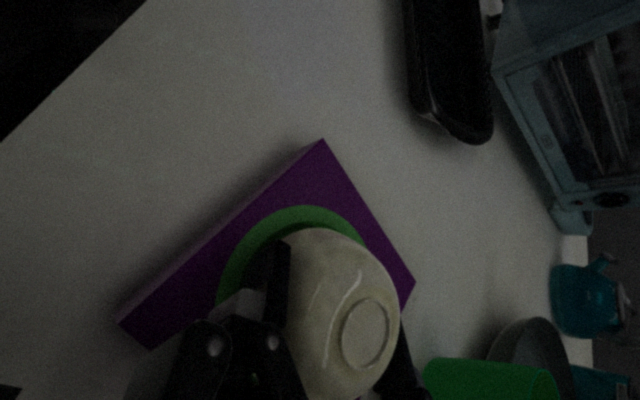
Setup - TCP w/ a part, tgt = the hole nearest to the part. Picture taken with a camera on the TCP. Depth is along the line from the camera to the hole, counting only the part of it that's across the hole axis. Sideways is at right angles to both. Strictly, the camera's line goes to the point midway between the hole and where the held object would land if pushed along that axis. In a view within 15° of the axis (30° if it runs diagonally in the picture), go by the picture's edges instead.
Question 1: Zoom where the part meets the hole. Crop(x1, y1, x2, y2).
crop(100, 100, 400, 400)
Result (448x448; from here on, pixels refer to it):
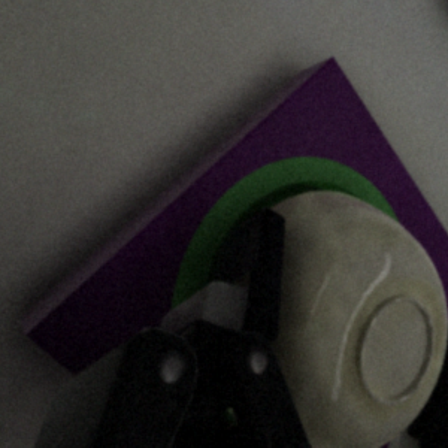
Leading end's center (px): (321, 310)
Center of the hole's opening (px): (317, 302)
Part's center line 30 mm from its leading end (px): (381, 339)
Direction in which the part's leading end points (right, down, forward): [-0.59, 0.03, 0.81]
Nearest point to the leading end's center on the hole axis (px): (327, 305)
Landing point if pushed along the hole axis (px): (311, 307)

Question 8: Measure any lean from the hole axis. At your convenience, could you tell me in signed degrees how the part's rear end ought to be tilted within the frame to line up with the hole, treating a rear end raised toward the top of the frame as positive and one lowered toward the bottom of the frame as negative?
+6°

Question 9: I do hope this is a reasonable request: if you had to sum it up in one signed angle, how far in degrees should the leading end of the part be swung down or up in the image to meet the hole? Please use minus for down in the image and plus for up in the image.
-6°

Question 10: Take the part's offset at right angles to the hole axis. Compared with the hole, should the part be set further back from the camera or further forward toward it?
Further back
